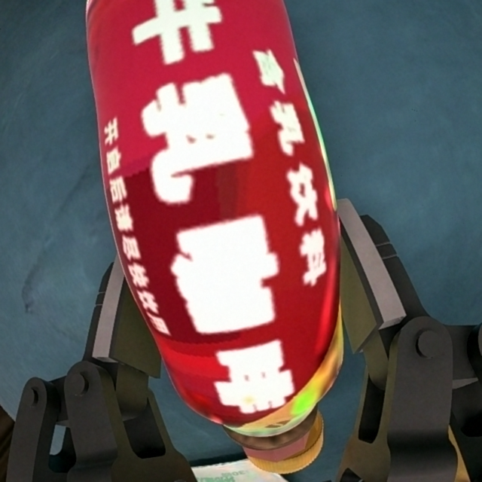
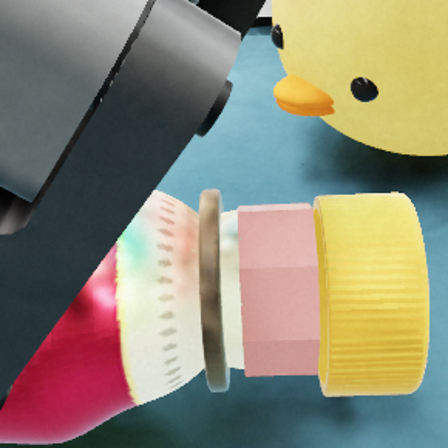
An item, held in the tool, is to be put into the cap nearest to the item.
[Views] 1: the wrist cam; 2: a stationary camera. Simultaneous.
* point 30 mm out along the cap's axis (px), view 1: (270, 382)
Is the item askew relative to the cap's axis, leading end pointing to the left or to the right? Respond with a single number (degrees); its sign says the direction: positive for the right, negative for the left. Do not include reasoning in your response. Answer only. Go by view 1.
0
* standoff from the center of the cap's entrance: 1.3 mm
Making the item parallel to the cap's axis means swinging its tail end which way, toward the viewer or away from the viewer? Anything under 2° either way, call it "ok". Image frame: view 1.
ok
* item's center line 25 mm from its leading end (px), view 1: (265, 396)
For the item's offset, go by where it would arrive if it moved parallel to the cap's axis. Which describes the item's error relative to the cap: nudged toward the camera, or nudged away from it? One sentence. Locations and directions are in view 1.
It's nudged toward the camera.
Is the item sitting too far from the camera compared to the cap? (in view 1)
No
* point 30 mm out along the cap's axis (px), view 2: (157, 301)
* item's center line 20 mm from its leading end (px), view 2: (202, 290)
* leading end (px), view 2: (313, 286)
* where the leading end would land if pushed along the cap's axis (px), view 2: (320, 286)
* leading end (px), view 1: (274, 431)
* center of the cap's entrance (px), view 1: (280, 425)
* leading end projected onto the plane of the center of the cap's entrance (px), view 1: (274, 433)
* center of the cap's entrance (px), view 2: (319, 295)
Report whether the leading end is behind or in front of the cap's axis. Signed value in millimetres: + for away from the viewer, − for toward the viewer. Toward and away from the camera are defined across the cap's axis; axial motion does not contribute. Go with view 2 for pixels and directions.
-4.3
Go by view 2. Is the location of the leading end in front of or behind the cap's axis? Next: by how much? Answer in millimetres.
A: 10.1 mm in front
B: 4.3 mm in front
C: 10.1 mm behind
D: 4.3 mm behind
B
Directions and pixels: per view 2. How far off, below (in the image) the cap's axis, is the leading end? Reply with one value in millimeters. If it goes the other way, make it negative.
-1.7
